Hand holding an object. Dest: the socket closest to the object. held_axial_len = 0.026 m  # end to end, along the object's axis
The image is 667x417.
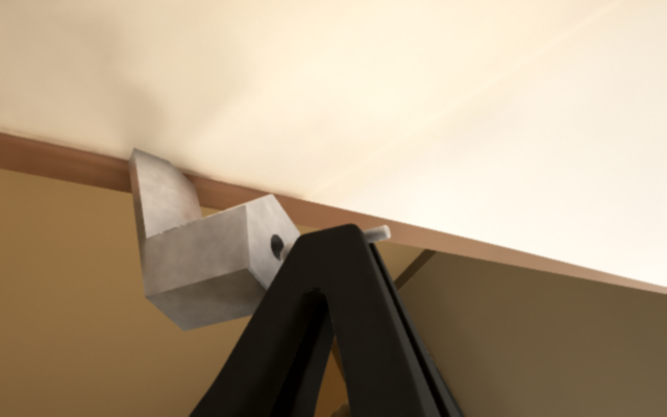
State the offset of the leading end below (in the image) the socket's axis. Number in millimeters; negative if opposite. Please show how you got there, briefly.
Leading end at [284, 257], socket at [278, 247]
Gap along the axis ≈ 3.2 mm
Pushed straight in, it lands at [272, 260]
Its miss has a component of 10.9 px toward the bottom of the picture
Scale that way ≈ 4.24 px/mm
Offset = 10.9 / 4.24 = 2.6 mm
Answer: 2.6
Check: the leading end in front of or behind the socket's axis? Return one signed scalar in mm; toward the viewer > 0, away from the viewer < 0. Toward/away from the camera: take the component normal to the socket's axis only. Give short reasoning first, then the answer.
Leading end at [284, 257], socket at [278, 247]
Gap along the axis ≈ 3.2 mm
Pushed straight in, it lands at [272, 260]
Its miss has a component of 8.7 px toward the viewer
Scale that way ≈ 2.08 px/mm
Offset = 8.7 / 2.08 = 4.2 mm
Answer: 4.2
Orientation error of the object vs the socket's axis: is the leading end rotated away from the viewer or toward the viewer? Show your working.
Leading end at [284, 257]
20 mm back along its center line: [362, 238]
If it were straight, that would be at [364, 234]
The difference has a component of 3.0 px toward the viewer
At about 1.42 px/mm, that's 3.0 / 1.42 = 2.1 mm
Its tail end leans asin(2.1 / 20) = 6° that way, so its leading end points away from the viewer
Answer: away
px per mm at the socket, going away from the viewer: 2.0
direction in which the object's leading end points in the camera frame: [-0.86, 0.24, 0.44]
